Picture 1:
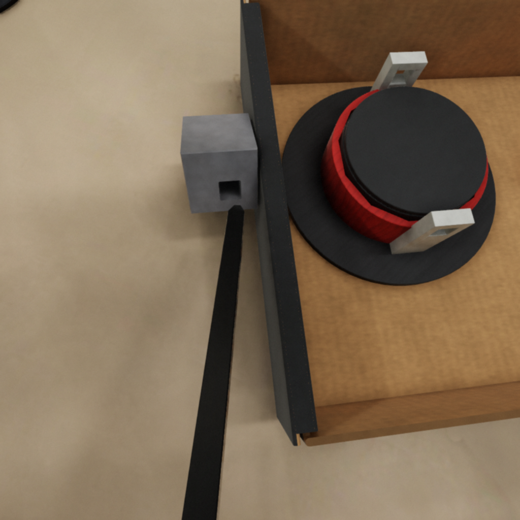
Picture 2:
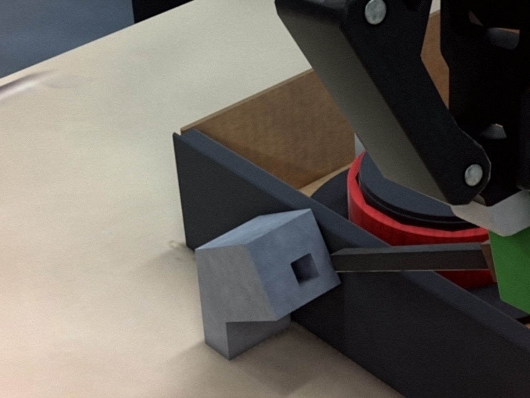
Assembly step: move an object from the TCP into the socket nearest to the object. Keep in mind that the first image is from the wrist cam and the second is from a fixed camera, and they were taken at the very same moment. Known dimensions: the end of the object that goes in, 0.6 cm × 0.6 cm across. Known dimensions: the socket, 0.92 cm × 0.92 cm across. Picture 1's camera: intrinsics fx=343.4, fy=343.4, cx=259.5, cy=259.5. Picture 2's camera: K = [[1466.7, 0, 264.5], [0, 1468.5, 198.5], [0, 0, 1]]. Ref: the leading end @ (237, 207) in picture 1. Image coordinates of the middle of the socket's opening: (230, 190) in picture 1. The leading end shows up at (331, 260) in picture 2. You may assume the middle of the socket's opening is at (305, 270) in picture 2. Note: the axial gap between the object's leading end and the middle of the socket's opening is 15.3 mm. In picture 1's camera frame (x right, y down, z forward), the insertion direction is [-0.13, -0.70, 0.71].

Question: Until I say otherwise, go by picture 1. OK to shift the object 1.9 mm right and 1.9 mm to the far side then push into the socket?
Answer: No. That move goes the wrong way. Tilt the object's tail end 8.4° right and 2.2° to the far side, pivoting on its leading end. Shift the object 1.9 mm left and 1.9 mm to the far side. Then push it straight in.
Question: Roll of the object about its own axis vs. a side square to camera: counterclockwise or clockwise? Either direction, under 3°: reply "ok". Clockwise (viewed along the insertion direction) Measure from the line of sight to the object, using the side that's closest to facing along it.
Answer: counterclockwise
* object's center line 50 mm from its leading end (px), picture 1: (225, 310)
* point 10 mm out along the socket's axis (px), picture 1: (231, 204)
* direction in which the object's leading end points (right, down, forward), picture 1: [0.02, -0.68, 0.73]
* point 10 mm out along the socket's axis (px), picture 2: (321, 268)
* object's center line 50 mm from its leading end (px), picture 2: (403, 258)
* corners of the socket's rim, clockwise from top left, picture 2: (289, 263), (310, 252), (320, 276), (300, 288)
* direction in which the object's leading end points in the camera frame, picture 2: [-0.39, 0.05, 0.92]
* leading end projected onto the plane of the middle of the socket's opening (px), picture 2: (307, 262)
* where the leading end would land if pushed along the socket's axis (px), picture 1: (234, 186)
